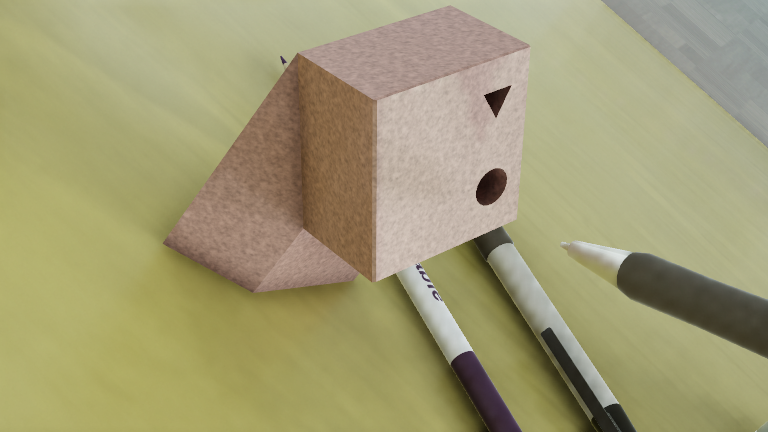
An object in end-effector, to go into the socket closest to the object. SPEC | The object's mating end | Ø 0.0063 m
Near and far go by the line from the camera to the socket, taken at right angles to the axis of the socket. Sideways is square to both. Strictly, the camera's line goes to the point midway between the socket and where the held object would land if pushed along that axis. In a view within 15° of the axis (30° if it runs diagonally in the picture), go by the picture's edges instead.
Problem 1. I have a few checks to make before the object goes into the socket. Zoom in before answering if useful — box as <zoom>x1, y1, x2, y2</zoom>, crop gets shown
<zoom>430, 80, 710, 360</zoom>
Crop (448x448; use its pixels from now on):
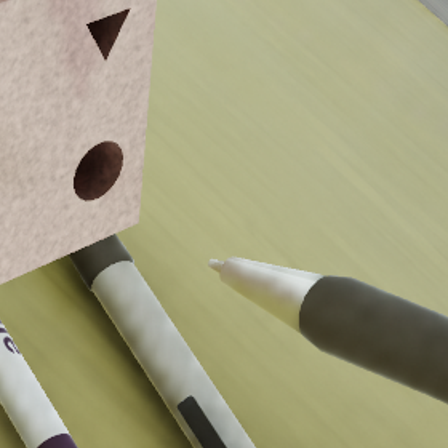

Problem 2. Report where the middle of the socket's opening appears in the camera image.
[98, 171]

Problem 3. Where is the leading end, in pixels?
[211, 263]

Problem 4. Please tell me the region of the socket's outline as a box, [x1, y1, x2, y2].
[73, 141, 123, 200]

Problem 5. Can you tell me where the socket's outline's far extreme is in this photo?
[115, 182]

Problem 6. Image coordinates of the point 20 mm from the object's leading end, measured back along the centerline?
[330, 311]

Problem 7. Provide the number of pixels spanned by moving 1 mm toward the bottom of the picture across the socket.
7.1

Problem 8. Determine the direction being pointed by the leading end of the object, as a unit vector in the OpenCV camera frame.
[-0.65, -0.29, 0.70]

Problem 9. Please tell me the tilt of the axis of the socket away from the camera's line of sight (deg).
52

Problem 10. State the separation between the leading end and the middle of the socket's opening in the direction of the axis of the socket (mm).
23

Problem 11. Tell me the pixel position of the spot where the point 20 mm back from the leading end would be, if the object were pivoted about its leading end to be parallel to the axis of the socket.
[321, 334]

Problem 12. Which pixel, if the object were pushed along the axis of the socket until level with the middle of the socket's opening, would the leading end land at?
[94, 188]

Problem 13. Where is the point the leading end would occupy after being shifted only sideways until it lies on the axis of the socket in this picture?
[215, 245]

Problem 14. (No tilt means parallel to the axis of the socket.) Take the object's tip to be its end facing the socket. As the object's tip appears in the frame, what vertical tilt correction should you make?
Tip tilted up

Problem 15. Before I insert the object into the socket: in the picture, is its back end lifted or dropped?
Lifted

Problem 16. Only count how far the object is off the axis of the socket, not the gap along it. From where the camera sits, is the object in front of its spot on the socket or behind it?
behind

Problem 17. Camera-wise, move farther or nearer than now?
Nearer
